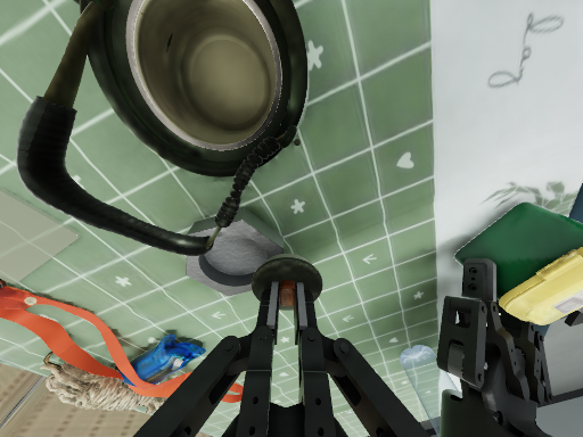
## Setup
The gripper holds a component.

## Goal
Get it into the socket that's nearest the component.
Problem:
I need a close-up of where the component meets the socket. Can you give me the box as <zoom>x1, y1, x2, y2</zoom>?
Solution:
<zoom>120, 130, 380, 390</zoom>
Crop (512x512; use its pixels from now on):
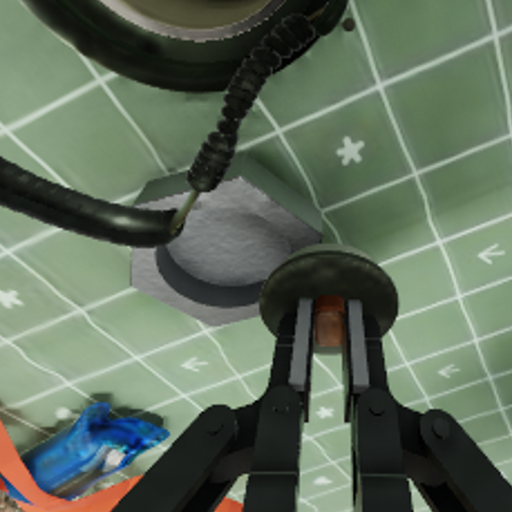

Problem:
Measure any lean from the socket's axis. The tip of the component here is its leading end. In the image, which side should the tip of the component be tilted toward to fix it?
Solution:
Left

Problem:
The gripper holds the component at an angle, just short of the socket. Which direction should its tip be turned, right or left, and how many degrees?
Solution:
Left, 5 degrees

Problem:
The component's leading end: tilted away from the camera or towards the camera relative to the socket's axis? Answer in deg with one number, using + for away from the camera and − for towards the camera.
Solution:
1

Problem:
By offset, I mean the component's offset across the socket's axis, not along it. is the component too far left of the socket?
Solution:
no

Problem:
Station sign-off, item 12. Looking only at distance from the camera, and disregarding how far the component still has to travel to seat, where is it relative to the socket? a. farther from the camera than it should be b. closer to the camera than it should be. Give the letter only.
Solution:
a

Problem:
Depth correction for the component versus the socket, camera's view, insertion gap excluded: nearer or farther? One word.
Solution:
nearer
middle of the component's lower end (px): x=329, y=285
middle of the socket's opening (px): x=225, y=261
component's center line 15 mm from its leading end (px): x=329, y=311
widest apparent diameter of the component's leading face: 109 px
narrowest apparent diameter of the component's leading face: 80 px
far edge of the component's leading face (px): x=323, y=322
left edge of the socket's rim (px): x=155, y=260
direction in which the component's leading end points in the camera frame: [-0.01, -0.48, 0.88]
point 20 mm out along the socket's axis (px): x=217, y=296
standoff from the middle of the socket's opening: 10.4 mm
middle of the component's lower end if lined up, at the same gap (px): x=221, y=278
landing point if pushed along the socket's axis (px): x=327, y=268
